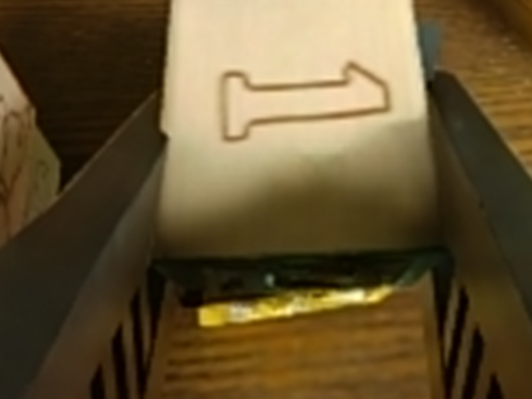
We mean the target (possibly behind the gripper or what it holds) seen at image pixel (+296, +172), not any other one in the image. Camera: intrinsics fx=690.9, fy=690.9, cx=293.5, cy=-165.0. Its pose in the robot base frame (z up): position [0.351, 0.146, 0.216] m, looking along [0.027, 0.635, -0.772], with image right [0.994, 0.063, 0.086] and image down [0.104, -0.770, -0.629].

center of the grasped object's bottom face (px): [297, 168]
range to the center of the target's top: 11.3 cm
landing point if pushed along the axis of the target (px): [295, 173]

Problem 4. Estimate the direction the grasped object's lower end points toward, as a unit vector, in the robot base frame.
[0.10, 0.01, -0.99]

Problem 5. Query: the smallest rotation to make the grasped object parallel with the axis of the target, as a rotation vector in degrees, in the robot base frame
[-1, 6, 0]

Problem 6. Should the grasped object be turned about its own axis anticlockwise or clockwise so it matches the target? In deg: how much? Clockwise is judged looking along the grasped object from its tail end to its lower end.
5.6° anticlockwise

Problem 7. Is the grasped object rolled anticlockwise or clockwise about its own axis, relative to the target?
clockwise

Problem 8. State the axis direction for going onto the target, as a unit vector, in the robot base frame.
[0.00, 0.00, -1.00]

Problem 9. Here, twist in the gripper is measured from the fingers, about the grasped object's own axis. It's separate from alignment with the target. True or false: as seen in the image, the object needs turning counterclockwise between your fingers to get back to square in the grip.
False

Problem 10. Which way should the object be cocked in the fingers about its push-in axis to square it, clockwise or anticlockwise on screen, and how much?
clockwise, 1.8°

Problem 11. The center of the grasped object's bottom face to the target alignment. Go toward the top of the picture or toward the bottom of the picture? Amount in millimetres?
0.2 mm up

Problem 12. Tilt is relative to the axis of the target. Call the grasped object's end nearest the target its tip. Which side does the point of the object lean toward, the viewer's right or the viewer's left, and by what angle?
The viewer's right, 5.8°

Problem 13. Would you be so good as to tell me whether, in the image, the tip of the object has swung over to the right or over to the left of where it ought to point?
It has swung 5.8° over to the right.
